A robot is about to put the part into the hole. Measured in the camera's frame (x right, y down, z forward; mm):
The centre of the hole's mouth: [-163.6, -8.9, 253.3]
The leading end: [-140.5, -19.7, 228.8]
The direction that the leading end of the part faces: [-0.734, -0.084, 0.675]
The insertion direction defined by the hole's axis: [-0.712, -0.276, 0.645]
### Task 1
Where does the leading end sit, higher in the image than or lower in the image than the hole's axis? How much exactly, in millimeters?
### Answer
19.6 mm higher
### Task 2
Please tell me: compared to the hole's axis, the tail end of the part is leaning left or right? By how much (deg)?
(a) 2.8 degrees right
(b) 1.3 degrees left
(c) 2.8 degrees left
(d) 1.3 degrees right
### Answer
a
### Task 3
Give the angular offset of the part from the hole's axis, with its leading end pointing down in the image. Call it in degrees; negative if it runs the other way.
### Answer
10.9
